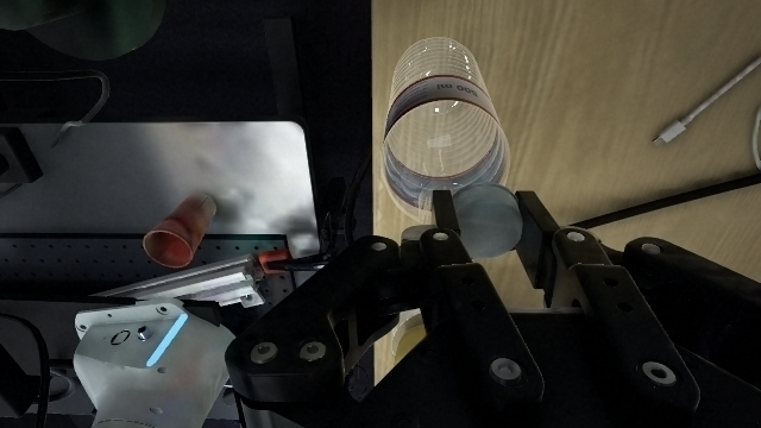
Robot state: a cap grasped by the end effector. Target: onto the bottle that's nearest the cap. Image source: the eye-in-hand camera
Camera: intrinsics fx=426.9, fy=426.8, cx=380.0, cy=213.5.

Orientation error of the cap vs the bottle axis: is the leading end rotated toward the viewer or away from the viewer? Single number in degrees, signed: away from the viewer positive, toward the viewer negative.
1
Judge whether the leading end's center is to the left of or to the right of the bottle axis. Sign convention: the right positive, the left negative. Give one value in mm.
12.8
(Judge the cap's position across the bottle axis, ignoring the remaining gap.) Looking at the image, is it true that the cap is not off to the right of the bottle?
No
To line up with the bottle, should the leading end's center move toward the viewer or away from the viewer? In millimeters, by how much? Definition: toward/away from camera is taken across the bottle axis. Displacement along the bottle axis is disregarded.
2.7 mm away
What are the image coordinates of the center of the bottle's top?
[449, 220]
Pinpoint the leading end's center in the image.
[481, 213]
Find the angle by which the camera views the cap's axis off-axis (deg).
35
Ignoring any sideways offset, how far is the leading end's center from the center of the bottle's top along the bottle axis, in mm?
2.5 mm
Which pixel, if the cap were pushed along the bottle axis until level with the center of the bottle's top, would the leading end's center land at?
[481, 210]
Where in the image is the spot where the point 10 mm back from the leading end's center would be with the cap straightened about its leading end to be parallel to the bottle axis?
[484, 229]
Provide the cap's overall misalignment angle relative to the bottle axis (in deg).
1
